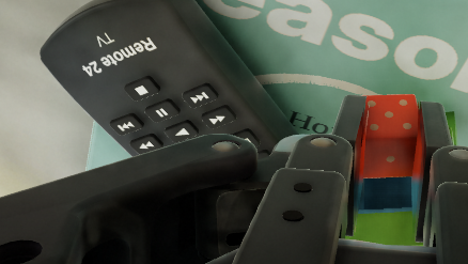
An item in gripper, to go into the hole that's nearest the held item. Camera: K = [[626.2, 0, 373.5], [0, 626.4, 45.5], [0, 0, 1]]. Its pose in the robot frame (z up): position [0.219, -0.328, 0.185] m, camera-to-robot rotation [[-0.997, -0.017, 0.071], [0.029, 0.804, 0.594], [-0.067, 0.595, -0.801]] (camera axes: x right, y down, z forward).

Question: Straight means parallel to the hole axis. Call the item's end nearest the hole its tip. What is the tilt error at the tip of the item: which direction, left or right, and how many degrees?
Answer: Left, 16°
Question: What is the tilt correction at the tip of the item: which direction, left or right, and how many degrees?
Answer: Right, 16°
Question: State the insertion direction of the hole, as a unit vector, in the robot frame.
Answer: [-0.13, 0.95, -0.28]
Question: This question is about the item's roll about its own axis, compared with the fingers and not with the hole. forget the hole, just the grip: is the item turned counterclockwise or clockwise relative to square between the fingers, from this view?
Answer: counterclockwise
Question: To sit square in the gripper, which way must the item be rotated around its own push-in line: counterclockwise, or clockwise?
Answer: It must be rotated clockwise, by 9 degrees.
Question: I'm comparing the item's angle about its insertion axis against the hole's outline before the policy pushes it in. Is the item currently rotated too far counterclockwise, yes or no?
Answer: Yes.
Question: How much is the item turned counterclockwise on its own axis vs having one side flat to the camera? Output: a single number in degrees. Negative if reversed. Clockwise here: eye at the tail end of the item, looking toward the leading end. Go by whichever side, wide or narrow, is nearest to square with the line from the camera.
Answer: +9
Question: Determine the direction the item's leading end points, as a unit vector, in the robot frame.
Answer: [0.07, 1.00, -0.04]
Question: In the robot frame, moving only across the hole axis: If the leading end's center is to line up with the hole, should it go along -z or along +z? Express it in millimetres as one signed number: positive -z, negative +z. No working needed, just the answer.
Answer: -3
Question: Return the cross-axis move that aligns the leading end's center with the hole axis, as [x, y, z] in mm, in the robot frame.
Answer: [0.0, 0.8, 2.7]
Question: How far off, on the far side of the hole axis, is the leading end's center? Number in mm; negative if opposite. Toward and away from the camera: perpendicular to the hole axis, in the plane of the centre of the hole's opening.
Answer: +3
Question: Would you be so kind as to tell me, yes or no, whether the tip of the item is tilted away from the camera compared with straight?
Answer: No
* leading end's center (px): [385, 156]
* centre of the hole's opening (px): [389, 177]
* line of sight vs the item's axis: 41°
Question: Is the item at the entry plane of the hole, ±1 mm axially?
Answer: no
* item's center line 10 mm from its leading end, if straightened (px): [379, 138]
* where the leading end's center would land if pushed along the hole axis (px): [390, 168]
